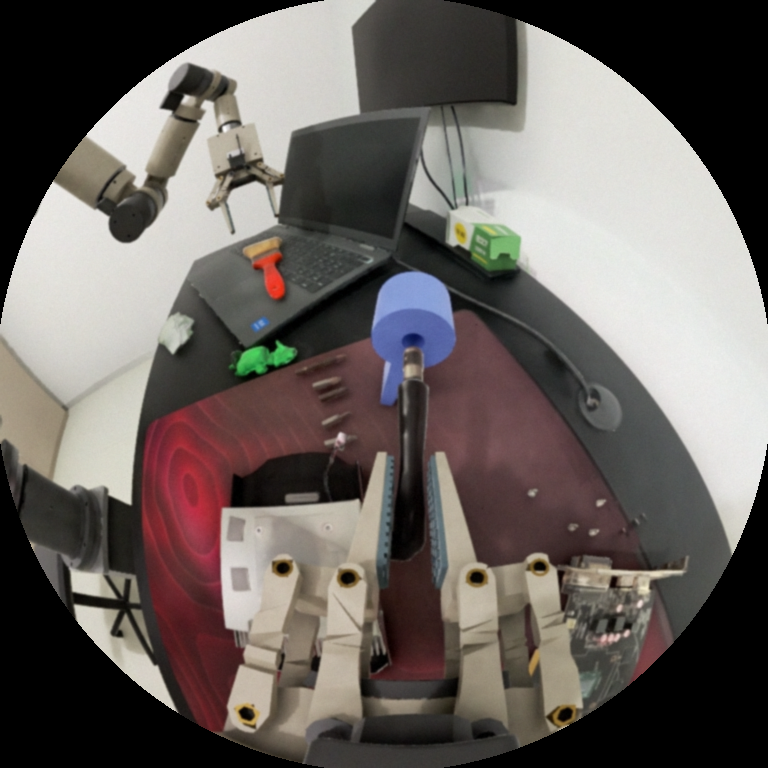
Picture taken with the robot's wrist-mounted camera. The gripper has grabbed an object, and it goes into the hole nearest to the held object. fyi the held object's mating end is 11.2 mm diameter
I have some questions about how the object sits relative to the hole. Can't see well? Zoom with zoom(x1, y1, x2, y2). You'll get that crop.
zoom(330, 310, 480, 460)
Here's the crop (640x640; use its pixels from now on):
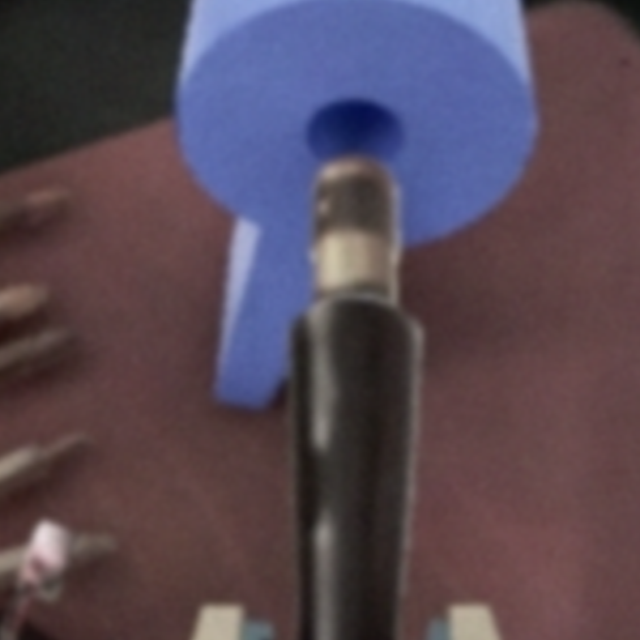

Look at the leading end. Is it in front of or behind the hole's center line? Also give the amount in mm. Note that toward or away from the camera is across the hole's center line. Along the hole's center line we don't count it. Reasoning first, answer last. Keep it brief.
Leading end at (355, 175), hole at (355, 135)
Gap along the axis ≈ 11.7 mm
Pushed straight in, it lands at (356, 115)
Its miss has a component of 20.3 px toward the viewer
Scale that way ≈ 5.15 px/mm
Offset = 20.3 / 5.15 = 3.9 mm
Answer: 3.9 mm in front

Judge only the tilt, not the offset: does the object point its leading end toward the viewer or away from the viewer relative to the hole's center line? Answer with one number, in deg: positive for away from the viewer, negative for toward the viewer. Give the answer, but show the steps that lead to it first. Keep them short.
Leading end at (355, 175)
50 mm back along its center line: (346, 542)
If it were straight, that would be at (343, 517)
The difference has a component of 29.1 px away from the viewer
At about 4.02 px/mm, that's 29.1 / 4.02 = 7.2 mm
Its rear end leans asin(7.2 / 50) = 8° that way, so its leading end points toward the viewer
Answer: -8

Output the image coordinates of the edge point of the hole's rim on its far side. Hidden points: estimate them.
(354, 170)

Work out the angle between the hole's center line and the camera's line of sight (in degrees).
44
